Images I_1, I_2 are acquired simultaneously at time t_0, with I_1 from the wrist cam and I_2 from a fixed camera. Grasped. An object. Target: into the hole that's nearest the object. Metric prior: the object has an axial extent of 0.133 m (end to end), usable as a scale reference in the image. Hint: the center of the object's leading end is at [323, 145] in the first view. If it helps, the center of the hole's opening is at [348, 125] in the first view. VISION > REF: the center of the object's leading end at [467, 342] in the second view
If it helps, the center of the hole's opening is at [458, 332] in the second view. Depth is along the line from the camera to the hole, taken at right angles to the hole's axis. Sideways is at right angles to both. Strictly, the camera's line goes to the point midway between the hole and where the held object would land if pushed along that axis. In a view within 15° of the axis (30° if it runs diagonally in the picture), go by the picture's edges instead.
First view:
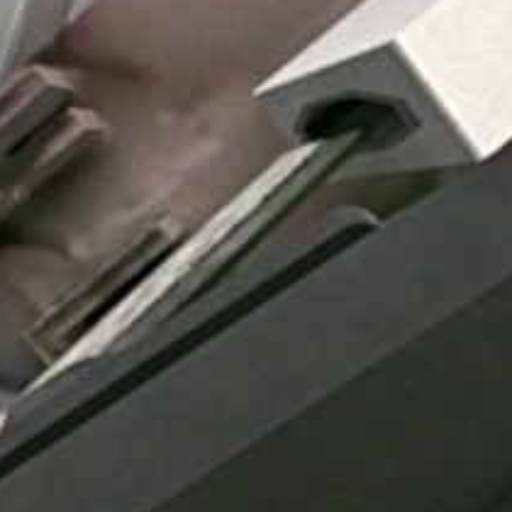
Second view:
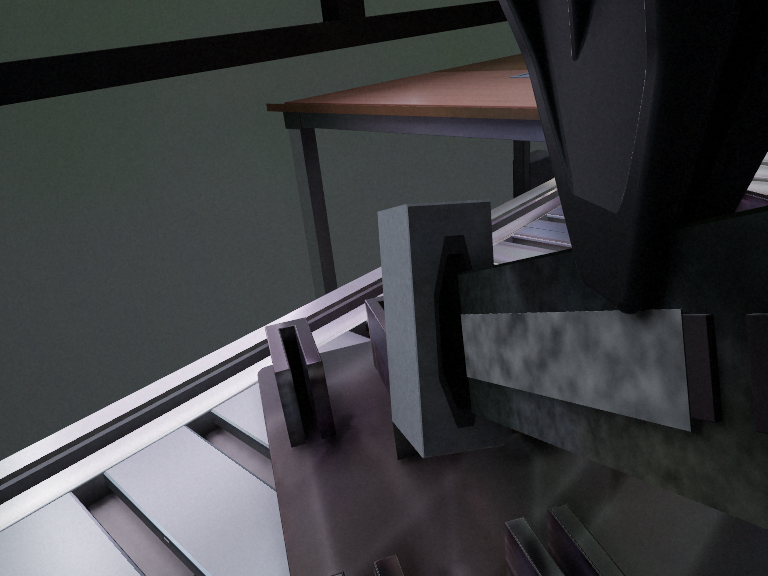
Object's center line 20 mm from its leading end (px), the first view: [235, 227]
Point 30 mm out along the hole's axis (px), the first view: [205, 245]
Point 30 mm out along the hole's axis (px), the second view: [514, 355]
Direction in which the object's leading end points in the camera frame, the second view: [-0.24, 0.05, 0.97]
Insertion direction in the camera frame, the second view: [-0.22, -0.07, 0.97]
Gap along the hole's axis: 4.8 mm
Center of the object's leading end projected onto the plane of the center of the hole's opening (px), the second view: [460, 339]
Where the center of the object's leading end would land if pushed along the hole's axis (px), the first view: [345, 127]

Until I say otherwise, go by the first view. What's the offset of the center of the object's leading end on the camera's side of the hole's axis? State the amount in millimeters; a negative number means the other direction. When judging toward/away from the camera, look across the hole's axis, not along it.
-1.5

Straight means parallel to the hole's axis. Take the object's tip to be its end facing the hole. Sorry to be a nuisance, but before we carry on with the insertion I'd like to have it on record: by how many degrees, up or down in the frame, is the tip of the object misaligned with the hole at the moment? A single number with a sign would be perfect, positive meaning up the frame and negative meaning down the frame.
+2.7°

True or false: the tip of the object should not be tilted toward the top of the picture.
True

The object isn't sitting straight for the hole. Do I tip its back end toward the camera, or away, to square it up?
Away

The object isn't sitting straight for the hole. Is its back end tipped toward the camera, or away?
Toward
